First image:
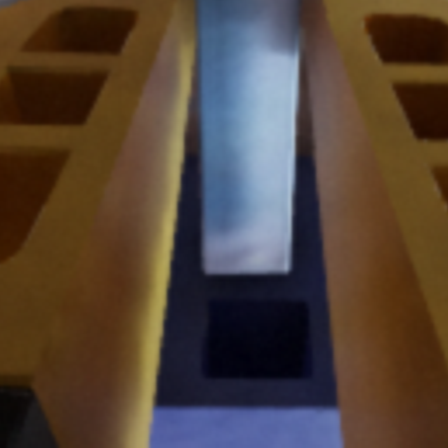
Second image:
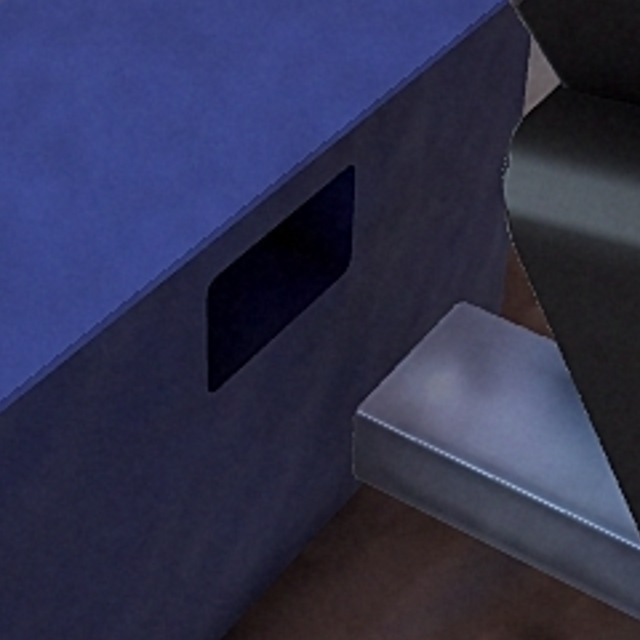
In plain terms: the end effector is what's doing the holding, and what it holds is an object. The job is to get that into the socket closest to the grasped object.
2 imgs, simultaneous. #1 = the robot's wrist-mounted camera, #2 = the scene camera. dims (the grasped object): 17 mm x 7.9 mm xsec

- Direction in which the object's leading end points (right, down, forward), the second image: [-0.86, -0.34, 0.38]
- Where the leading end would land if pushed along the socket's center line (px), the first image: (246,287)
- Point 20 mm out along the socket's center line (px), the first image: (257,269)

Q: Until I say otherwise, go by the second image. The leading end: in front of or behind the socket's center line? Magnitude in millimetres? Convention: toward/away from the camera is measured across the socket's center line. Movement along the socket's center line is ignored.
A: 7 mm behind

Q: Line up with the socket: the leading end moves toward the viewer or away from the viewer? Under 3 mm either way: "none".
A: Toward
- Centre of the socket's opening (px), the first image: (257,337)
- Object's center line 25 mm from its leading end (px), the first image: (246,161)

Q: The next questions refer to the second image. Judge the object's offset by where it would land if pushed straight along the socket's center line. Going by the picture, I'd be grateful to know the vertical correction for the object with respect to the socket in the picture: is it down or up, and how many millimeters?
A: Up, 4 mm

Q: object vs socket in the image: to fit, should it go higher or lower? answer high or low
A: high
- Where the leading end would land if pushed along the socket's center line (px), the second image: (296,334)
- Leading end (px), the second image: (405,384)
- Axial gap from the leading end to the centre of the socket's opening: 11 mm
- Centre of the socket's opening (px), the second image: (284,275)
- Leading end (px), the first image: (246,252)
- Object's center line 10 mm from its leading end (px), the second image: (508,432)
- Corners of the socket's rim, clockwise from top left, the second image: (206,284), (356,159), (351,267), (207,399)
